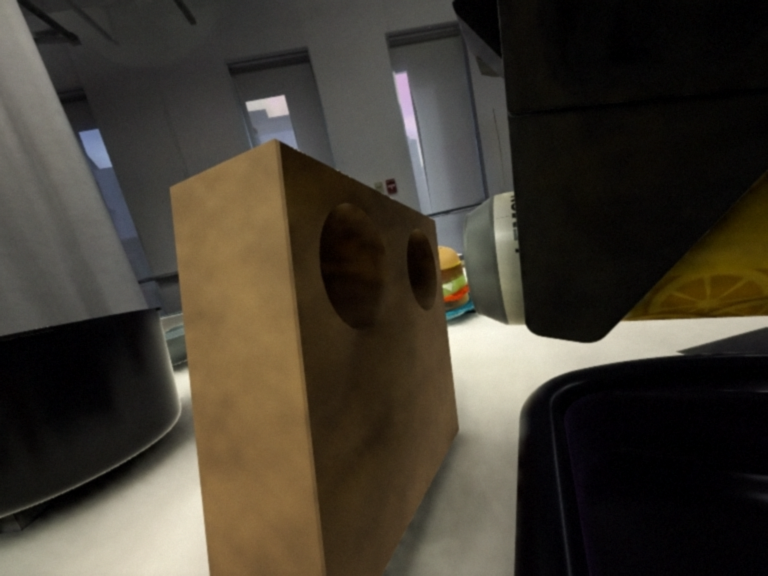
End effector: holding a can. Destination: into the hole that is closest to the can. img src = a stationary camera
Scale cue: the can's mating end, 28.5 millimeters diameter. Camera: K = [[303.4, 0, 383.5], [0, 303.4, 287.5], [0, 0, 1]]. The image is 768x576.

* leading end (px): (474, 264)
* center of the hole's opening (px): (360, 267)
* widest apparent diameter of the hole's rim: 128 px
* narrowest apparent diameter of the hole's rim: 67 px
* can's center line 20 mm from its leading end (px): (576, 250)
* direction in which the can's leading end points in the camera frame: [-0.89, 0.10, 0.45]
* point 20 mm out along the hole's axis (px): (430, 255)
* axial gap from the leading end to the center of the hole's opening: 29.6 mm
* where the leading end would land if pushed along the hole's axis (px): (364, 279)
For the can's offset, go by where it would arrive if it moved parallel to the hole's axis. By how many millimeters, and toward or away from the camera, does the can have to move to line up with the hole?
1.3 mm toward the camera.
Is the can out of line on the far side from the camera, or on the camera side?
On the far side from the camera, 1.3 mm.
